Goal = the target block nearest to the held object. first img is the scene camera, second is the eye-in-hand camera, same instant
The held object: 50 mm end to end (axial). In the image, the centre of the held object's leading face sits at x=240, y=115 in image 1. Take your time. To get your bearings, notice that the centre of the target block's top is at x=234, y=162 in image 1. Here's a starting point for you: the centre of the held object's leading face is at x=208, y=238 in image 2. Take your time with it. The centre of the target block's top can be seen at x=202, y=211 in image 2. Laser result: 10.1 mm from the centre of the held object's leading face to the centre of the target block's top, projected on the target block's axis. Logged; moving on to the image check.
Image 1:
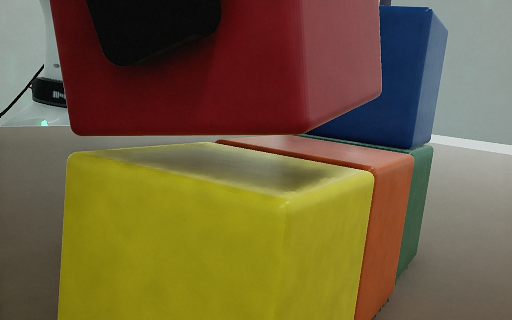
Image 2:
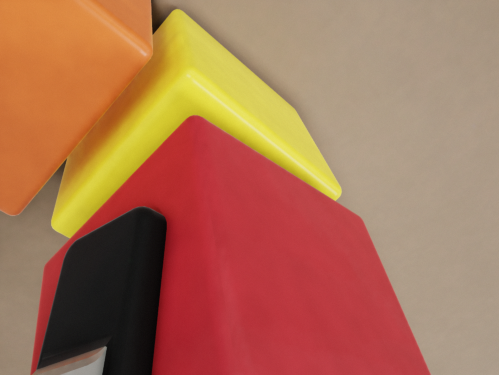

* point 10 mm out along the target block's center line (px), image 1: x=239, y=116
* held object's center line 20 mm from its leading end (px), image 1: x=231, y=19
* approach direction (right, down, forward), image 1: [-0.11, 0.98, 0.15]
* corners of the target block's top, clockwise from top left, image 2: x=189, y=66, x=347, y=194, x=211, y=317, x=46, y=230
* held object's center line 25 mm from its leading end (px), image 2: x=224, y=343
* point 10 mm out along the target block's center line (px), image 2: x=206, y=238
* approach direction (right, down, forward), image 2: [-0.17, -0.53, 0.83]
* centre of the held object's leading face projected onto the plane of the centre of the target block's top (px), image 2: x=203, y=211
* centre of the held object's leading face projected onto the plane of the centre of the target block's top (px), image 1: x=235, y=162
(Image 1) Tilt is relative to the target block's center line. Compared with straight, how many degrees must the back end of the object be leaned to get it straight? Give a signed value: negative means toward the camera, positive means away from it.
+3.5°
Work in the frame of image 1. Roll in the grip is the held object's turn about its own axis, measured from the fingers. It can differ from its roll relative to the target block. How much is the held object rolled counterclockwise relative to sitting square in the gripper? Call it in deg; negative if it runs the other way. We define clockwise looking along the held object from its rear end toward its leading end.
4.5
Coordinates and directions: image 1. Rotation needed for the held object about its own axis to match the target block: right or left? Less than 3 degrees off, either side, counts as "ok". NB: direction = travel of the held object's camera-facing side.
ok
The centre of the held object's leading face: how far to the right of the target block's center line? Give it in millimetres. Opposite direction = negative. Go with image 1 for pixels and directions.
0
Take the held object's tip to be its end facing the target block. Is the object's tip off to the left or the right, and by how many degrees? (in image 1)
The right, 11.7°
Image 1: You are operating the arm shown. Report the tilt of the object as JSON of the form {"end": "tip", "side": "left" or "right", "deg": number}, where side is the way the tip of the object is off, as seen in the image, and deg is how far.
{"end": "tip", "side": "right", "deg": 11.7}
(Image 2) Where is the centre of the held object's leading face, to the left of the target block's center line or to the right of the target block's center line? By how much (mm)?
0 mm
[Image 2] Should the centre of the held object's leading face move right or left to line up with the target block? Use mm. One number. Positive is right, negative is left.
0
